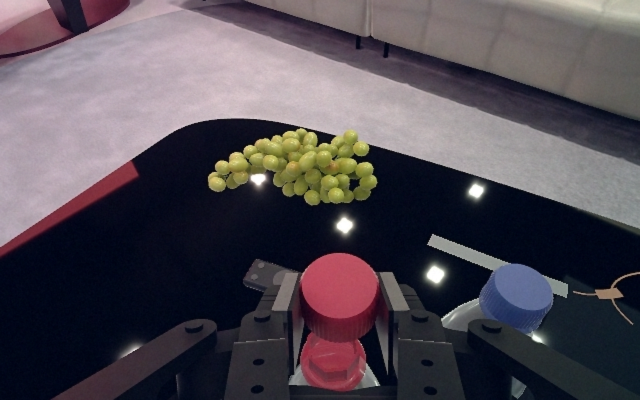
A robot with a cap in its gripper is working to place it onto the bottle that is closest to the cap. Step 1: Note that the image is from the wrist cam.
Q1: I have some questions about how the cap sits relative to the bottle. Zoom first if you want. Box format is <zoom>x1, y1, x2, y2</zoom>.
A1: <zoom>240, 240, 390, 390</zoom>
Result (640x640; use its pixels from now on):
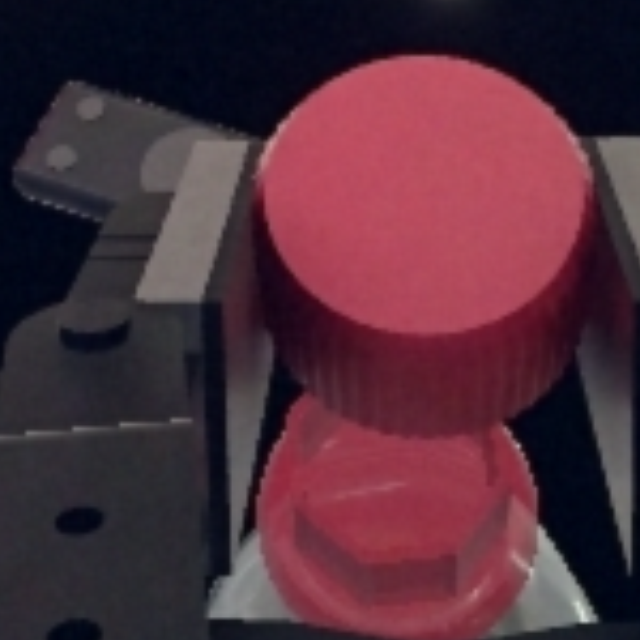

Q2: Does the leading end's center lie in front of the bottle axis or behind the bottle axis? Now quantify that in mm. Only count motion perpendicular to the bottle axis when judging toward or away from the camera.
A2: 1.2 mm behind

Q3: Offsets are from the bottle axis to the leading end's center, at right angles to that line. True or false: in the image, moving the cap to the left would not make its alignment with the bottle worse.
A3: True

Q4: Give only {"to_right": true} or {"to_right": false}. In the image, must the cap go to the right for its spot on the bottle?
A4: {"to_right": false}

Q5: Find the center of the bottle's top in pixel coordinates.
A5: (396, 448)

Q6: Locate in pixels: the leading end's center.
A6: (424, 278)

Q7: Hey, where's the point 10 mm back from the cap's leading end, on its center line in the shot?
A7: (423, 222)

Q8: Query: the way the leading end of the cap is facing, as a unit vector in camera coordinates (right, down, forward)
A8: [0.04, 0.69, 0.72]

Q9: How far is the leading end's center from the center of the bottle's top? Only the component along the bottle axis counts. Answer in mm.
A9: 33.9 mm

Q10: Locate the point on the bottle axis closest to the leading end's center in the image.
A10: (395, 289)

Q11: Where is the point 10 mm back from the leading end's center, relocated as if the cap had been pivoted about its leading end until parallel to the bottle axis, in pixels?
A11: (425, 220)

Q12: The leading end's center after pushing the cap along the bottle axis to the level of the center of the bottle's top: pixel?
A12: (421, 437)
